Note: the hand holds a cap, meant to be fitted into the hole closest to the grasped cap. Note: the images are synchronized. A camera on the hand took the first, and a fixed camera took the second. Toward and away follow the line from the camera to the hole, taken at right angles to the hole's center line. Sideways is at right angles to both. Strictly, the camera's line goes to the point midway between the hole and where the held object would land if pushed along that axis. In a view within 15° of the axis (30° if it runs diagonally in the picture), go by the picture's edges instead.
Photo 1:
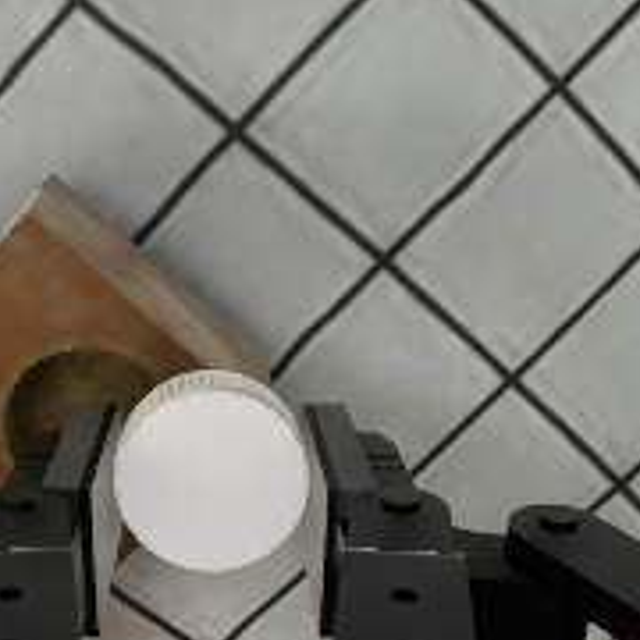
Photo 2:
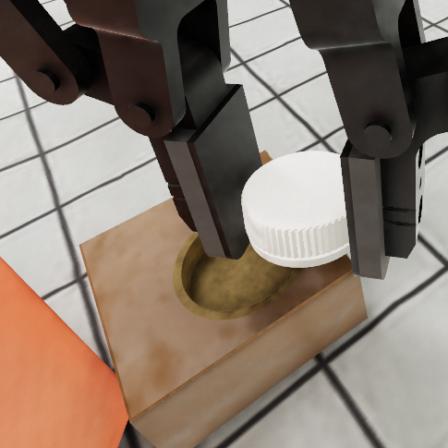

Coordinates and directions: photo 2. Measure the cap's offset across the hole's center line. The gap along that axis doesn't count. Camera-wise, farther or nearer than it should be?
Nearer

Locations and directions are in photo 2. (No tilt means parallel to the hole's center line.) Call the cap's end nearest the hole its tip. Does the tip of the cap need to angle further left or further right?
Further right

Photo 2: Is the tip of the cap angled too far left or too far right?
Too far left

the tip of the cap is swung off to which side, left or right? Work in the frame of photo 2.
left

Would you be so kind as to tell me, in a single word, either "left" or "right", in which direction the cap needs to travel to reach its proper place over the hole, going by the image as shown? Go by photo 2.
left

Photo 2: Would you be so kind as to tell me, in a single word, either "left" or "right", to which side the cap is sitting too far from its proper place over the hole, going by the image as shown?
right

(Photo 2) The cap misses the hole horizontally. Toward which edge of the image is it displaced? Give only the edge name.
right

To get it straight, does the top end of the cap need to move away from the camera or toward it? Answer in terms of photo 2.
Toward

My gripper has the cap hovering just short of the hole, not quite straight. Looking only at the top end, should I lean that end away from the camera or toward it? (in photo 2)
Toward the camera.
